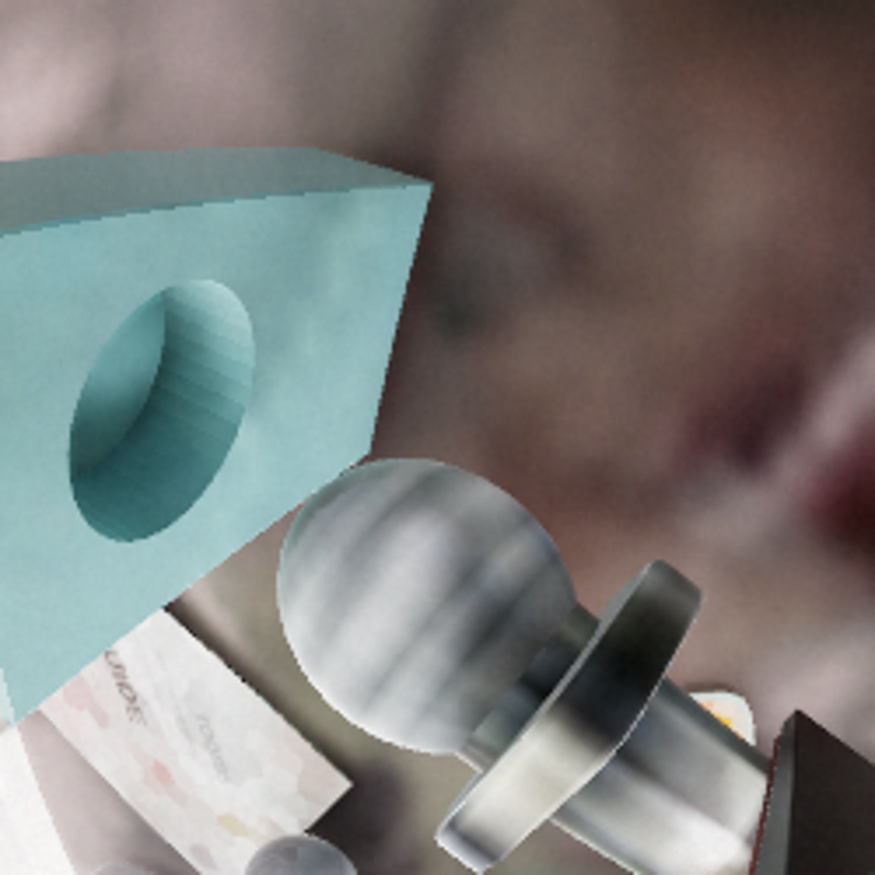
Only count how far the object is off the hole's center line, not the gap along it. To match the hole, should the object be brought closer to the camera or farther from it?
Closer

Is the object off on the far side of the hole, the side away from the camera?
Yes

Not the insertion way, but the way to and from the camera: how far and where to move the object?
17.2 mm closer to the camera

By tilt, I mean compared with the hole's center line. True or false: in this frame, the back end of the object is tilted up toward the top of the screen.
False

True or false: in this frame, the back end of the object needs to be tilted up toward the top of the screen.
True

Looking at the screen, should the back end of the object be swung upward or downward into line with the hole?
upward

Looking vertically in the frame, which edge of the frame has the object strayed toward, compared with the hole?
The bottom edge
